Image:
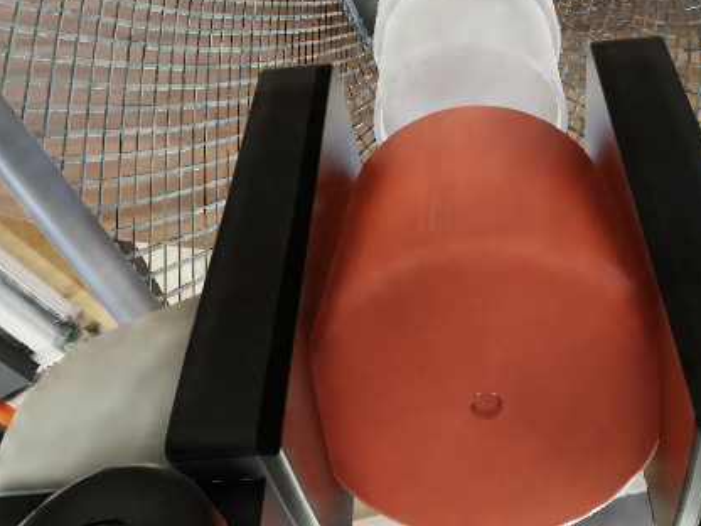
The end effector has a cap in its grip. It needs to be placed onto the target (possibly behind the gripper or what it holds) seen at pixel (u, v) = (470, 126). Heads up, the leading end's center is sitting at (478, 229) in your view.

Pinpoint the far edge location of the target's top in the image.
(474, 202)
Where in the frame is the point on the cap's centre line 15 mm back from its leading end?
(482, 316)
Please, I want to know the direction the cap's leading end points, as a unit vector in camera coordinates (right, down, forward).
[0.01, -0.35, 0.94]
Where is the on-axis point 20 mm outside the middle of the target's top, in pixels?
(475, 242)
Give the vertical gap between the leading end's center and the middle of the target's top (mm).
17 mm
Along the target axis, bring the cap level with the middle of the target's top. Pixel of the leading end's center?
(473, 130)
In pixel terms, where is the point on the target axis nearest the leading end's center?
(475, 225)
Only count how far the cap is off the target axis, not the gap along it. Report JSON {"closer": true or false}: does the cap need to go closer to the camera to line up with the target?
{"closer": true}
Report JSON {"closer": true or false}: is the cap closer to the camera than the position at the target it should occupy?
{"closer": false}
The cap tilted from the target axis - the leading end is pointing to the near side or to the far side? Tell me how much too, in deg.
Far side, 14 deg
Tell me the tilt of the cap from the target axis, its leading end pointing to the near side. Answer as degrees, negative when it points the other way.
-14
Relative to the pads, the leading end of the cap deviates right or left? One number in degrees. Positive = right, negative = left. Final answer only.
0
